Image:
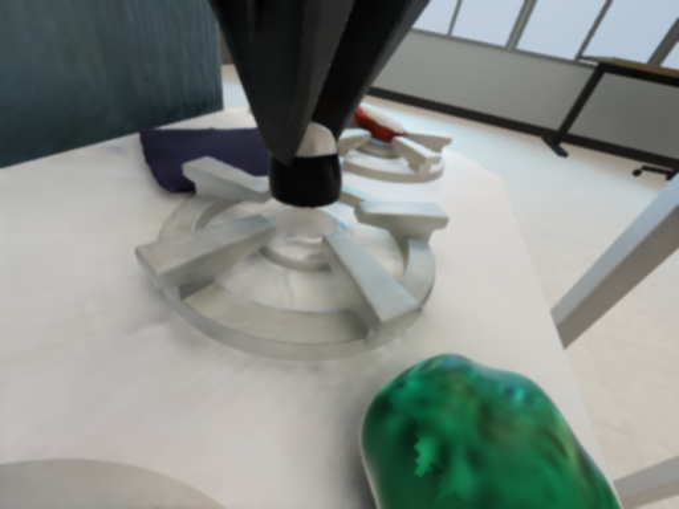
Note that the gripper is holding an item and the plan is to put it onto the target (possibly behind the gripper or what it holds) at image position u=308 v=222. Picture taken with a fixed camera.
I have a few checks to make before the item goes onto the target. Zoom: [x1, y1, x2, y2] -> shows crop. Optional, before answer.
[210, 120, 420, 330]
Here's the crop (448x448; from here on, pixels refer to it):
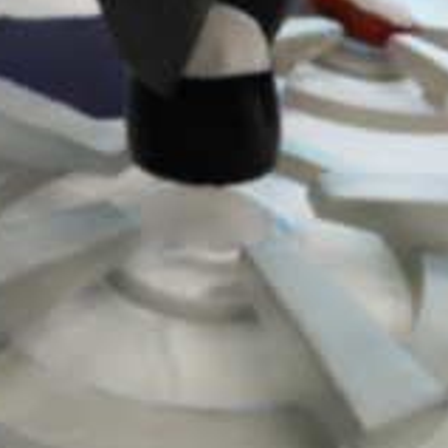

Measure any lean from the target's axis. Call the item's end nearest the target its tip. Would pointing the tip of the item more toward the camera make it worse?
Yes

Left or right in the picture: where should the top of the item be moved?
Right

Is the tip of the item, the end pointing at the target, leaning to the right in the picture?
Yes

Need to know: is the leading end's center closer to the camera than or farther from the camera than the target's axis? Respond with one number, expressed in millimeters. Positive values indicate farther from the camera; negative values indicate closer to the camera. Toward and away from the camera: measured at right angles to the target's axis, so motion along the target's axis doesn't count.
-4.8

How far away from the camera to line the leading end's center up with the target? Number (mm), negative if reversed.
4.8

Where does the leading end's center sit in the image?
(200, 159)

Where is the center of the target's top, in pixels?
(209, 218)

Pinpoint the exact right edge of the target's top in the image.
(285, 227)

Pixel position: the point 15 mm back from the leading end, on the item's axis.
(199, 83)

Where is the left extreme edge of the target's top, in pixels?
(131, 208)

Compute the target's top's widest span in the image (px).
155

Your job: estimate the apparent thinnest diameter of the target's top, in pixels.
84

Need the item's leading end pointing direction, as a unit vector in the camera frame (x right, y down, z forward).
[-0.05, 0.86, 0.50]

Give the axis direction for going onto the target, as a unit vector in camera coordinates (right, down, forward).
[-0.16, 0.77, 0.61]

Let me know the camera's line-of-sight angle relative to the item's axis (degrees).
71

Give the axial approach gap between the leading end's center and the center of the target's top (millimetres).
17.0

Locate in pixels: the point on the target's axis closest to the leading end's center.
(217, 150)

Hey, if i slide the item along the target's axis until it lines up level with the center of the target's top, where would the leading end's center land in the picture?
(193, 228)

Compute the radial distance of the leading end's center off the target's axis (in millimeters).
5.8

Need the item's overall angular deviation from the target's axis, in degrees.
10
